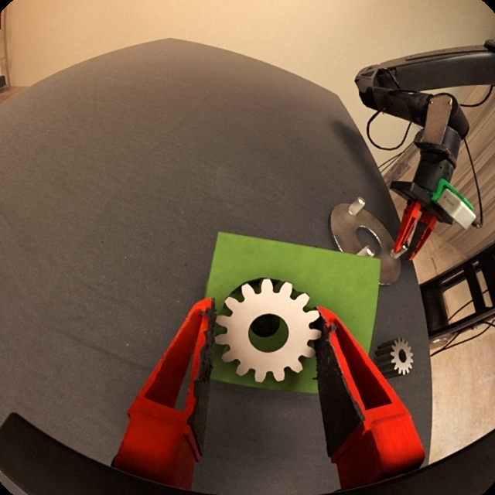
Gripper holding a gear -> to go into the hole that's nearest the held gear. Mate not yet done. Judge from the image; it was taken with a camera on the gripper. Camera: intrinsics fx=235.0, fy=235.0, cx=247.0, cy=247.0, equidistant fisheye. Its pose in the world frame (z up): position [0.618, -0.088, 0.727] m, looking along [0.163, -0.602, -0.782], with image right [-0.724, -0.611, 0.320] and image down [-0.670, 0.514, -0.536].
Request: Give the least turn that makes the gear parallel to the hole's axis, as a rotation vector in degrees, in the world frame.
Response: [2, 2, -1]
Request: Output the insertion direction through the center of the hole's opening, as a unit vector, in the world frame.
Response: [0.00, -0.50, -0.87]
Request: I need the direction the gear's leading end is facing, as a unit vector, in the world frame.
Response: [0.05, -0.53, -0.85]
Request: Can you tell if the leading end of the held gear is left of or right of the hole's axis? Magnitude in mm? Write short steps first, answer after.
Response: Leading end at (264, 322), hole at (264, 321)
Gap along the axis ≈ 2.4 mm
Pushed straight in, it lands at (264, 321)
Its miss has a component of 0.2 px right
Scale that way ≈ 2.01 px/mm
Offset = 0.2 / 2.01 = 0.1 mm
=> right, 0.1 mm
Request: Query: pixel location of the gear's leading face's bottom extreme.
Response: (264, 363)
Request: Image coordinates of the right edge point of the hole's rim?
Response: (307, 319)
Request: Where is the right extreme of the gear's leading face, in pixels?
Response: (307, 321)
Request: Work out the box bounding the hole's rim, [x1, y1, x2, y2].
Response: [220, 277, 307, 362]
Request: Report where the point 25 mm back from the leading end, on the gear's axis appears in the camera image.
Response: (268, 333)
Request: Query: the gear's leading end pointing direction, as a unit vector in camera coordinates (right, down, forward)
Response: [0.01, 0.15, 0.99]
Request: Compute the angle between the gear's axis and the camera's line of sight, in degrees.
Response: 10°
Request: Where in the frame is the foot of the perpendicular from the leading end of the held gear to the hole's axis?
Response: (264, 321)
